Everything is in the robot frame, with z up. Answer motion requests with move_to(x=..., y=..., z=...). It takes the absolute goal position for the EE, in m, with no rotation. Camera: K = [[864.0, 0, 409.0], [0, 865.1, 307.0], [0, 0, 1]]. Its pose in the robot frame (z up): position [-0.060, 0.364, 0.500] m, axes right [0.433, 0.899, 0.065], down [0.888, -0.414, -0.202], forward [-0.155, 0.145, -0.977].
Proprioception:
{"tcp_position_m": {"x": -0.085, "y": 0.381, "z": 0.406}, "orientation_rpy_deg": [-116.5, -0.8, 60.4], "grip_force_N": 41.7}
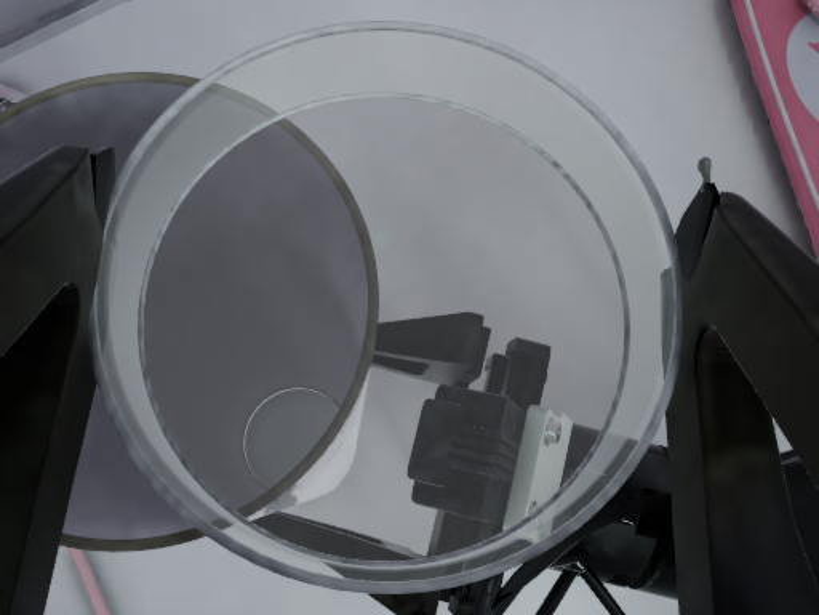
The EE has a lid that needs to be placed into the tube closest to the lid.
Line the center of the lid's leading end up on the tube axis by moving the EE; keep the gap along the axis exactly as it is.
move_to(x=-0.102, y=0.352, z=0.406)

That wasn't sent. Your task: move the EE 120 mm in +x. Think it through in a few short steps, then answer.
Now at {"x": -0.085, "y": 0.381, "z": 0.406}
Move by {"x": 0.120, "y": 0.000, "z": 0.000}
x: -0.085 + 0.120 = 0.035
y: 0.381 + 0.000 = 0.381
z: 0.406 + 0.000 = 0.406
Final answer: move_to(x=0.035, y=0.381, z=0.406)
